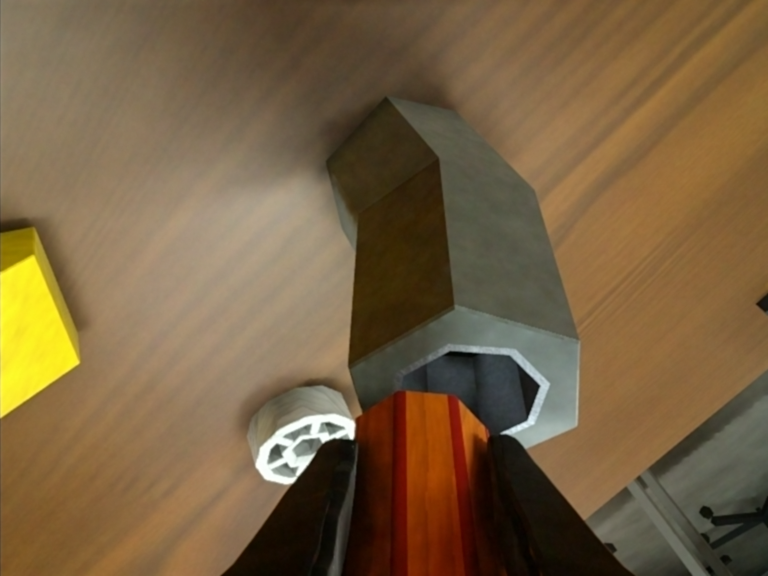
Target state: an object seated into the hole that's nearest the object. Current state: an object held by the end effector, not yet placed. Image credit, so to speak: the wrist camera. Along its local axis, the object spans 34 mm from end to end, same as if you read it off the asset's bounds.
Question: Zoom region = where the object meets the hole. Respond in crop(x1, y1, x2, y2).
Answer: crop(210, 186, 600, 576)
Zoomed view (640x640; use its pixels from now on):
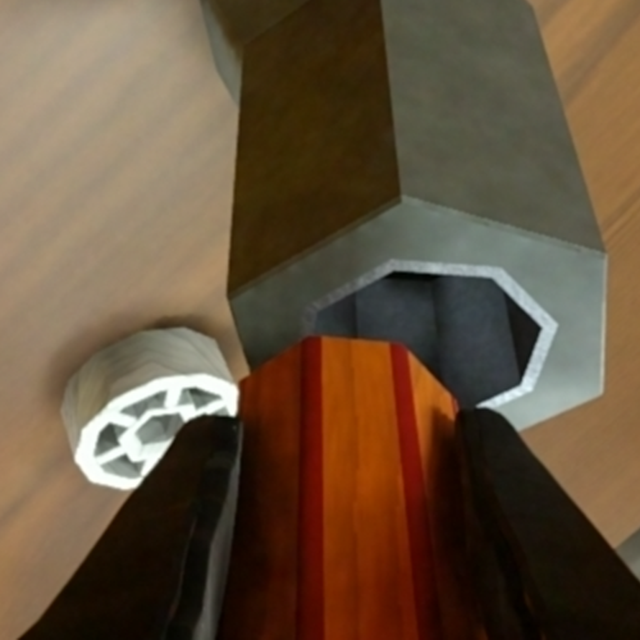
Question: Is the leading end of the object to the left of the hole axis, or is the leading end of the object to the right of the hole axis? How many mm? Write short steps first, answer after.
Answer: Leading end at (341, 423), hole at (422, 350)
Gap along the axis ≈ 7.4 mm
Pushed straight in, it lands at (339, 364)
Its miss has a component of 83.5 px to the left
Scale that way ≈ 9.8 px/mm
Offset = 83.5 / 9.8 = 8.5 mm
Answer: left, 8.5 mm
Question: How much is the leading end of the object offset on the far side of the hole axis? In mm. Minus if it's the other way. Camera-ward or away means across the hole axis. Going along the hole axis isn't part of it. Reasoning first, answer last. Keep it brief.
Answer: Leading end at (341, 423), hole at (422, 350)
Gap along the axis ≈ 7.4 mm
Pushed straight in, it lands at (339, 364)
Its miss has a component of 9.4 px further from the camera
Scale that way ≈ 6.26 px/mm
Offset = 9.4 / 6.26 = 1.5 mm
Answer: 1.5
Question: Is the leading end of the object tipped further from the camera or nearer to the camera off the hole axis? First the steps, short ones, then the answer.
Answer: Leading end at (341, 423)
20 mm back along its center line: (347, 590)
If it were straight, that would be at (348, 622)
The difference has a component of 26.4 px nearer to the camera
At about 5.97 px/mm, that's 26.4 / 5.97 = 4.4 mm
Its back end leans asin(4.4 / 20) = 13° that way, so its leading end points further from the camera
Answer: further
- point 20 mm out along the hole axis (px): (442, 528)
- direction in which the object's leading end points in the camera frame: [0.02, -0.47, 0.88]
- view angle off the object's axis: 41 deg
